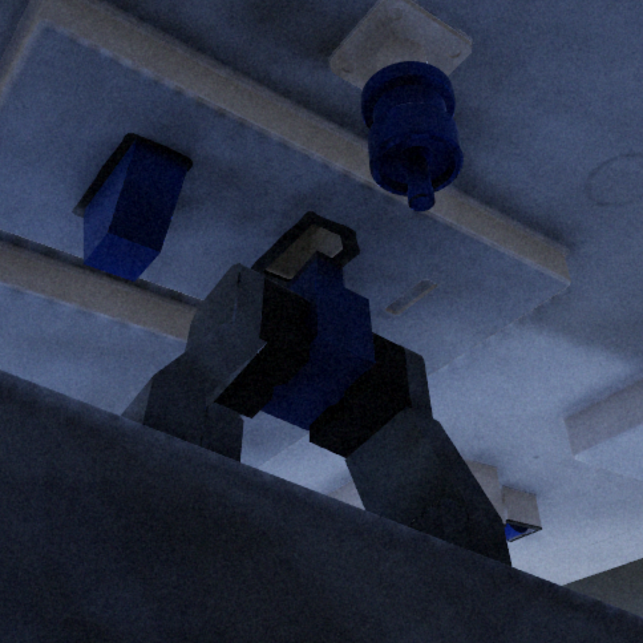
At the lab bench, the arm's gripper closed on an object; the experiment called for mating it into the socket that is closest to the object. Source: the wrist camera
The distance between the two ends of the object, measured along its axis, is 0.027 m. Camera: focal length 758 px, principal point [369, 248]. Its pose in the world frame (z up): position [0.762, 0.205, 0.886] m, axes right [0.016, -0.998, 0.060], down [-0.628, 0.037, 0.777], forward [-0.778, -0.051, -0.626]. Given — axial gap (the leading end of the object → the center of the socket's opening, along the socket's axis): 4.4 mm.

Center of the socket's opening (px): [307, 257]
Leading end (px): [310, 285]
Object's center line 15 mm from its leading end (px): [310, 337]
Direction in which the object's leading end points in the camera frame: [-0.07, -0.61, 0.79]
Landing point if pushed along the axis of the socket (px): [309, 267]
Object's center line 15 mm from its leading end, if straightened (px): [311, 349]
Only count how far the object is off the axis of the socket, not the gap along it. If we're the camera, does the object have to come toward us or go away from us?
toward us
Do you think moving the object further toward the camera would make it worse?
No
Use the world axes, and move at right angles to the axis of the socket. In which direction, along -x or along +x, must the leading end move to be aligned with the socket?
+x
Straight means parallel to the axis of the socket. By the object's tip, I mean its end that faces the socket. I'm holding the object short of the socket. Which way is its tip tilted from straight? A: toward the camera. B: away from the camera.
B
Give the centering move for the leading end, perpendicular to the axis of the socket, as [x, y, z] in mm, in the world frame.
[3.5, 0.3, 0.0]
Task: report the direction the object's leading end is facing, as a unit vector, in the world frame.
[-0.23, 0.01, -0.97]
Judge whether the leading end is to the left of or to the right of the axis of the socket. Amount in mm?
0.4 mm right
